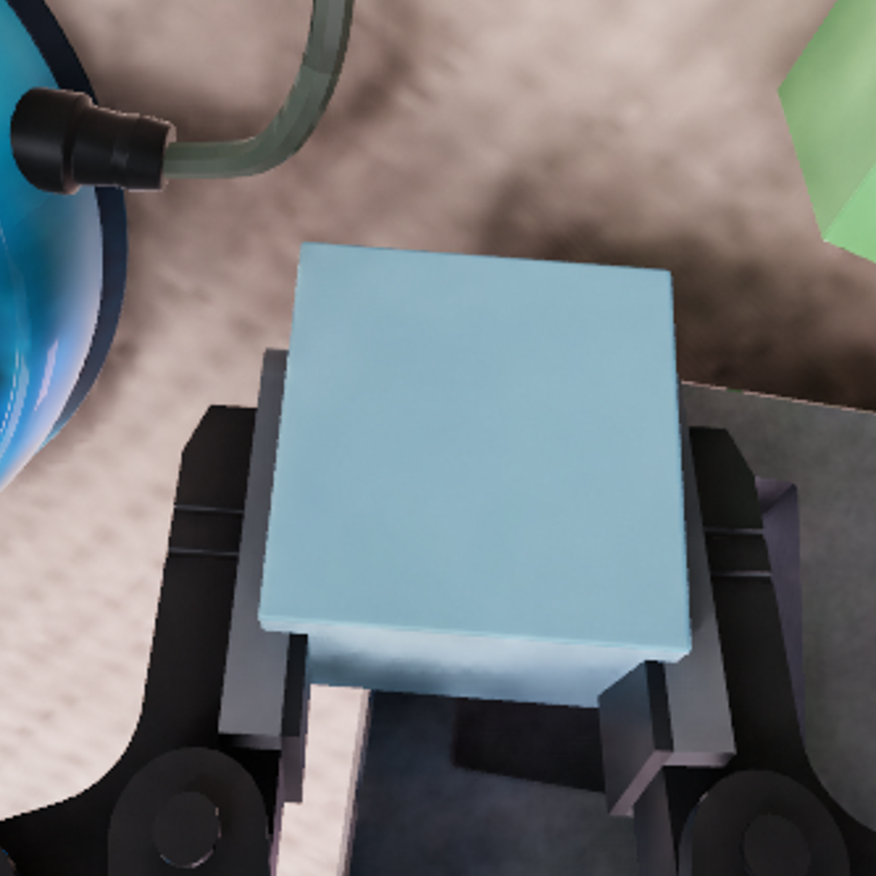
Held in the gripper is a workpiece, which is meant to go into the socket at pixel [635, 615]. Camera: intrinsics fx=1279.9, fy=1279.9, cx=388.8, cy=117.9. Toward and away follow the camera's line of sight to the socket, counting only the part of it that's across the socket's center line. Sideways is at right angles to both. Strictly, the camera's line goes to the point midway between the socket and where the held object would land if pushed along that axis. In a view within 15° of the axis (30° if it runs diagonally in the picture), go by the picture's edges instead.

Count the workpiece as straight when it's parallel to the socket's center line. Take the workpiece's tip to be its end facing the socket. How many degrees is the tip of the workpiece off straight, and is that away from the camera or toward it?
3°, away from the camera

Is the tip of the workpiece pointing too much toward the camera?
No

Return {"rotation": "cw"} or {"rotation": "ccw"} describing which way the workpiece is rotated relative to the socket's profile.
{"rotation": "ccw"}

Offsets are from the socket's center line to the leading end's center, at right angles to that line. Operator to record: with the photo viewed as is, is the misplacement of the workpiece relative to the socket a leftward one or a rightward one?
Leftward

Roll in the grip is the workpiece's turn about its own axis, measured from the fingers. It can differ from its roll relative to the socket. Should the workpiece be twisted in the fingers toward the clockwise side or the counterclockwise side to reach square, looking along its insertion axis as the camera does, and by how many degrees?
the counterclockwise side, 2 degrees

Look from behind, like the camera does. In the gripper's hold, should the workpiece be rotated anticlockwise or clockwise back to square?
It should be rotated anticlockwise by 2 degrees.
